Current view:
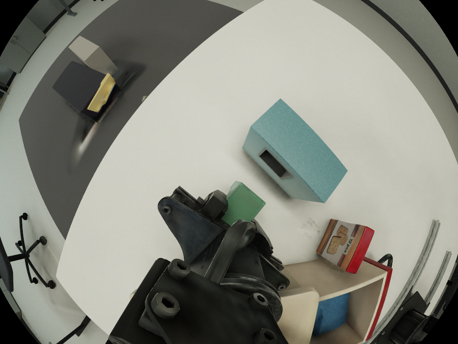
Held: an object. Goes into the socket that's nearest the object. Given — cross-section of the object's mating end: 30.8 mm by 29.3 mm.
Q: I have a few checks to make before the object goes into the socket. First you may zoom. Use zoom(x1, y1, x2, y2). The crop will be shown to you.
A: zoom(210, 130, 320, 240)
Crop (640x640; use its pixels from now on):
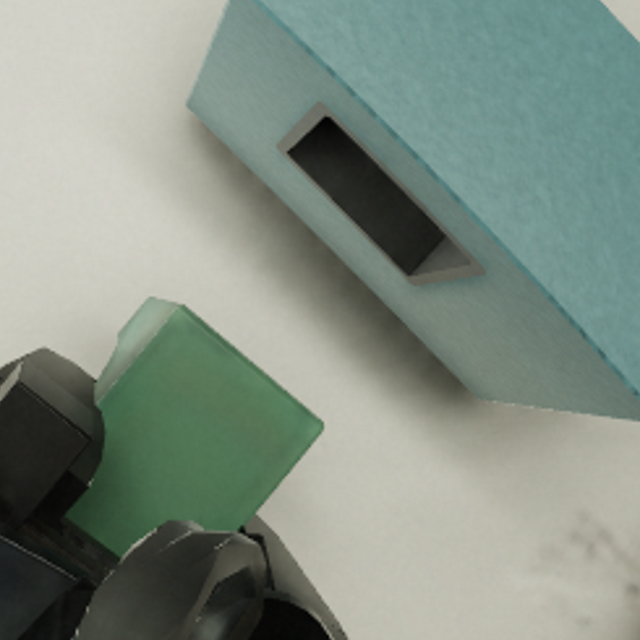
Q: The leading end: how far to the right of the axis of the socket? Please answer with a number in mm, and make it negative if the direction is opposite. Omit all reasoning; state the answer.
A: 0.8
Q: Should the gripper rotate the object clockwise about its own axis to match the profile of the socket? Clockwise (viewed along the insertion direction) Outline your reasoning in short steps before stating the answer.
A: Across its leading end, its midline runs from (163, 296) to (300, 411)
Matched to the socket, that would run from (162, 296) to (303, 412)
So it's rolled about 7° clockwise
Answer: No
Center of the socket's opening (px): (372, 203)
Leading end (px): (233, 355)
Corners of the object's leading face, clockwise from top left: (149, 293), (181, 300), (330, 426), (275, 399)
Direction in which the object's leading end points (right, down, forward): [0.64, -0.77, 0.08]
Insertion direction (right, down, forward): [0.71, -0.70, 0.08]
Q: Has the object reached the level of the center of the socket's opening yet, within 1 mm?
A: No
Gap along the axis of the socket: 34.8 mm
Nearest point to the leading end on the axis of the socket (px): (228, 353)
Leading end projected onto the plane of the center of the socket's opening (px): (380, 202)
